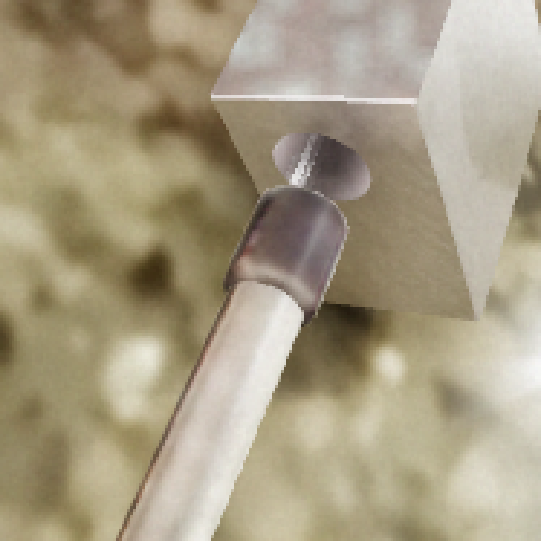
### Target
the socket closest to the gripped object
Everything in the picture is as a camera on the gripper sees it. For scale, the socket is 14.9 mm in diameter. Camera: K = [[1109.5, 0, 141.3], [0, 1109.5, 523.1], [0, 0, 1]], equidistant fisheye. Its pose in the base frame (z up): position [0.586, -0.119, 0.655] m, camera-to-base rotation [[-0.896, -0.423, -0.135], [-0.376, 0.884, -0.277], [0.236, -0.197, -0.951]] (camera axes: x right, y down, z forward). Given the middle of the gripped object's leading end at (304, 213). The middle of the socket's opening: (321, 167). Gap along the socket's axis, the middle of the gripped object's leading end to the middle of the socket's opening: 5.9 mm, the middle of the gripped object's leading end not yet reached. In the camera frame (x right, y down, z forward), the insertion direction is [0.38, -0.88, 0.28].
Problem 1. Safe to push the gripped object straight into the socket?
No. Move the gripped object 4.2 mm towards the camera. Then guide it straight in.
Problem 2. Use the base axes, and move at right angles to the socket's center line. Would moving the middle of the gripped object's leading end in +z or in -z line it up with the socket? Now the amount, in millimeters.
4.1 mm +z
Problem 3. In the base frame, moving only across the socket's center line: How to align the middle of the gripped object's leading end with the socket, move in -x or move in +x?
+x
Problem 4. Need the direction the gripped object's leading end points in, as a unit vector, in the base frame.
[-0.02, -1.00, -0.03]
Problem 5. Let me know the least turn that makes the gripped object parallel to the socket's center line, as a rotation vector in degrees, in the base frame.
[-2, 0, 1]
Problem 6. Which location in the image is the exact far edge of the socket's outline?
(310, 194)
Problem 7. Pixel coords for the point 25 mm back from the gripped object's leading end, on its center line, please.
(246, 351)
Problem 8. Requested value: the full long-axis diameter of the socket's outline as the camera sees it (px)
102
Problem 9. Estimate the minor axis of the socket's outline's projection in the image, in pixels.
60
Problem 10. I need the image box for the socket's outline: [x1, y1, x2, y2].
[273, 132, 370, 200]
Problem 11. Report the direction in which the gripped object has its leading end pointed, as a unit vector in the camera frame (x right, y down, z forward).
[0.38, -0.87, 0.30]
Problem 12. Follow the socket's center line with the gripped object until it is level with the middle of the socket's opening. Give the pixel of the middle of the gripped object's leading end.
(317, 183)
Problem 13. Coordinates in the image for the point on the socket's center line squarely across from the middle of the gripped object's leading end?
(309, 197)
